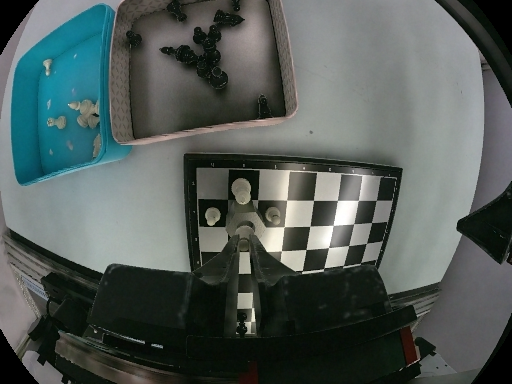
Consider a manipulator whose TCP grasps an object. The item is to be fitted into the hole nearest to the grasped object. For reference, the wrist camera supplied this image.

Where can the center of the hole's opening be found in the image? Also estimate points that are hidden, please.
(246, 229)
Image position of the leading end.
(245, 234)
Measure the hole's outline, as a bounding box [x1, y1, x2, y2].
[236, 220, 255, 237]
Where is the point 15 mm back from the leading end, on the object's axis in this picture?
(244, 242)
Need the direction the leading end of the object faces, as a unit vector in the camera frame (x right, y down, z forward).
[0.00, -0.17, 0.98]
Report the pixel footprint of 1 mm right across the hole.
1.1
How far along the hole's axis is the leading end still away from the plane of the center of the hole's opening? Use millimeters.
18 mm
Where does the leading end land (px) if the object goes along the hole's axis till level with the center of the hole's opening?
(243, 225)
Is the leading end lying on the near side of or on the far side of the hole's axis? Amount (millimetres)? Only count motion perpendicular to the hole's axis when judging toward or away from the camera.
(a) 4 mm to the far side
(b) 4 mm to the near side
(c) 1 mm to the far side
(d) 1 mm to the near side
b
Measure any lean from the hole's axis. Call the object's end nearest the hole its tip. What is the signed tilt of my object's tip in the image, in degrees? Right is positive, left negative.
6°
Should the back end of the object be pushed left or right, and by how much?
Right, 6°
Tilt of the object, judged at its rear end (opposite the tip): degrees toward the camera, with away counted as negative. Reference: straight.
5°
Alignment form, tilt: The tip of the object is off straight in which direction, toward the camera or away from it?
The tip is off straight by 5° away from the camera.
